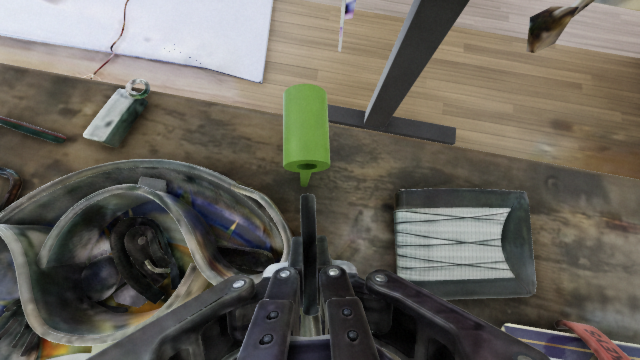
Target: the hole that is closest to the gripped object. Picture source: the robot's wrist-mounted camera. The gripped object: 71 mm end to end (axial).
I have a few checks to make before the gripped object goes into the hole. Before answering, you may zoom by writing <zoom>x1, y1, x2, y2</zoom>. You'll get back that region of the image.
<zoom>260, 150, 390, 280</zoom>
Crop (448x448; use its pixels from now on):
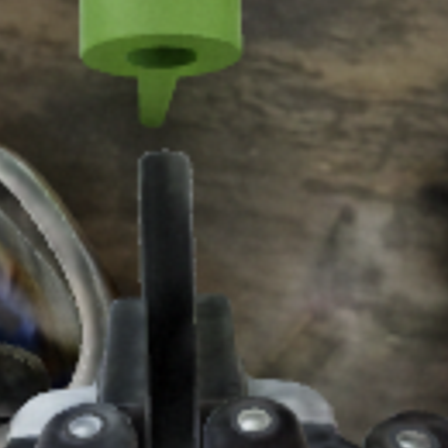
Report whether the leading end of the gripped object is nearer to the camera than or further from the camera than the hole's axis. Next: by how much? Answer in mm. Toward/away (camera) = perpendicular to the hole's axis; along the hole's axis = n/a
Can't tell exactly from this view: somewhere between 1.0 mm nearer and 10.0 mm further. A closer look or another angle would help.
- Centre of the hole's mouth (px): (161, 57)
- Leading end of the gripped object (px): (164, 154)
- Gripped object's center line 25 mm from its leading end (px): (168, 287)
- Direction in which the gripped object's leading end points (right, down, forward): [-0.04, -0.97, 0.26]
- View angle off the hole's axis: 74°
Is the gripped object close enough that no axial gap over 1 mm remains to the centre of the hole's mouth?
No
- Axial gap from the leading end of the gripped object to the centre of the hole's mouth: 18.6 mm
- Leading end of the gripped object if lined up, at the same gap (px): (164, 152)
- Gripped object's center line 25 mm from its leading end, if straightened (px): (167, 287)
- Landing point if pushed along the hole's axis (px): (161, 61)
